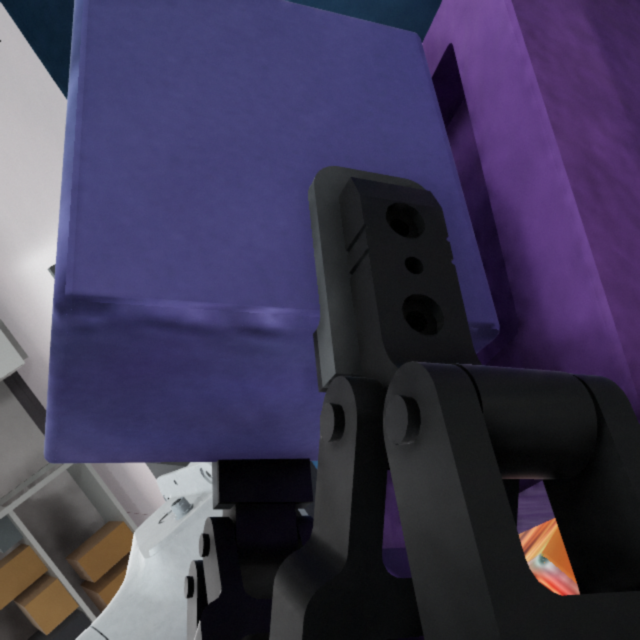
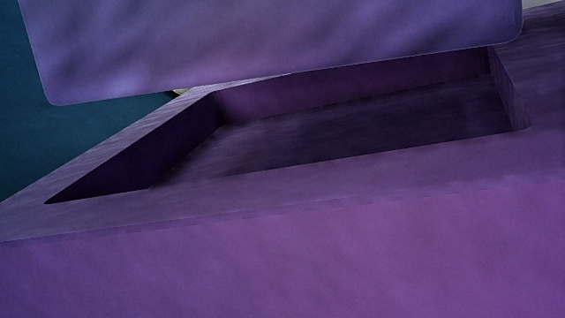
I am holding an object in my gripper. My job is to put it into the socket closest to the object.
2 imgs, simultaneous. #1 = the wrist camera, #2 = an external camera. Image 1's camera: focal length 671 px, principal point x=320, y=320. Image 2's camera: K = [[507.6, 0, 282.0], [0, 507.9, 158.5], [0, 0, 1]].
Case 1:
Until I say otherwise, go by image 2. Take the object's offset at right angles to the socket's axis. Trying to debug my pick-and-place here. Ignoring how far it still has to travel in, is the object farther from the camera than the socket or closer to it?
Farther
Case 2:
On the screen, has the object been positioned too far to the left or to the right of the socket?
It has been positioned too far to the right.
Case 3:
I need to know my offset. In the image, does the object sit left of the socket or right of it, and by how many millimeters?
Right of it, 3.5 mm
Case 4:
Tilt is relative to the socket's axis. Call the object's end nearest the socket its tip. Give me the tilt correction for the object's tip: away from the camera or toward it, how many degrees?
Away from the camera, 3.4°
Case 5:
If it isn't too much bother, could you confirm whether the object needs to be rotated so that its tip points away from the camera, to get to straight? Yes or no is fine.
Yes
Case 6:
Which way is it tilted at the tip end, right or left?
left
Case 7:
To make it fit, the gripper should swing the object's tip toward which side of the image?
Right
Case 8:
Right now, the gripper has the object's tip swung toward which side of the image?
Left
